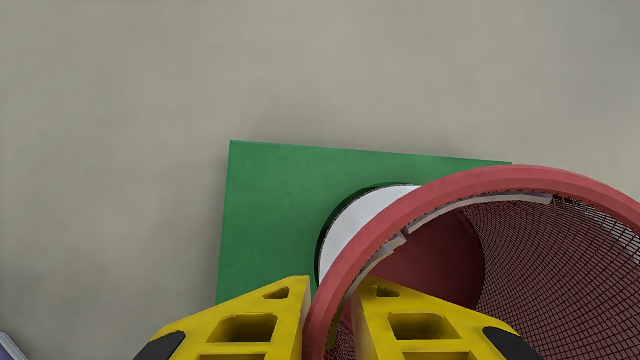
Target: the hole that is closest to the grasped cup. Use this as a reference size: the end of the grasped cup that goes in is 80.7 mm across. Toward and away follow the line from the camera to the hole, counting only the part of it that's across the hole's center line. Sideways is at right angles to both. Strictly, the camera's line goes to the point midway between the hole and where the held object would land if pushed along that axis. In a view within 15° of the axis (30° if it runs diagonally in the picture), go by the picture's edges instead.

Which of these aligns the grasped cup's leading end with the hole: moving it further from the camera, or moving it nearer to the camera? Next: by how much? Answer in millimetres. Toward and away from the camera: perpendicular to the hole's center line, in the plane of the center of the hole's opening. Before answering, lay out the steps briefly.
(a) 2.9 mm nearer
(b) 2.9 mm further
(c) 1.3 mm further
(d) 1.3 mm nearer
Leading end at [401, 267], hole at [395, 263]
Gap along the axis ≈ 13.5 mm
Pushed straight in, it lands at [393, 264]
Its miss has a component of 2.4 px nearer to the camera
Scale that way ≈ 1.91 px/mm
Offset = 2.4 / 1.91 = 1.3 mm
Final answer: c
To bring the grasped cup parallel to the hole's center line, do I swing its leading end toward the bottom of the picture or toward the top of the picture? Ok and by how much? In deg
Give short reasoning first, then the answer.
Leading end at [401, 267]
30 mm back along its center line: [420, 287]
If it were straight, that would be at [426, 278]
The difference has a component of 10.8 px toward the bottom of the picture
At about 2.57 px/mm, that's 10.8 / 2.57 = 4.2 mm
Its back end leans asin(4.2 / 30) = 8° that way, so its leading end points toward the top of the picture
Final answer: down, 8°
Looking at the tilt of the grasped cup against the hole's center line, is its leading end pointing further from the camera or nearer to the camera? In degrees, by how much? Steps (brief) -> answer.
Leading end at [401, 267]
30 mm back along its center line: [420, 287]
If it were straight, that would be at [426, 278]
The difference has a component of 2.2 px nearer to the camera
At about 2.48 px/mm, that's 2.2 / 2.48 = 0.9 mm
Its back end leans asin(0.9 / 30) = 2° that way, so its leading end points further from the camera
Final answer: further, 2°
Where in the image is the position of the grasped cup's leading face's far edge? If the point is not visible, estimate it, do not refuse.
[478, 299]
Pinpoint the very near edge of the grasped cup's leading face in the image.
[324, 235]
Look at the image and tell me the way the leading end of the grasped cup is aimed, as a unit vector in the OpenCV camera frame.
[-0.02, -0.01, 1.00]
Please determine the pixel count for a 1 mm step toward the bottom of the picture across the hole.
2.0
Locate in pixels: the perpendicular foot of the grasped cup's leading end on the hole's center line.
[404, 267]
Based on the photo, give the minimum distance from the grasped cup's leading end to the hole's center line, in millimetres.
1.4 mm
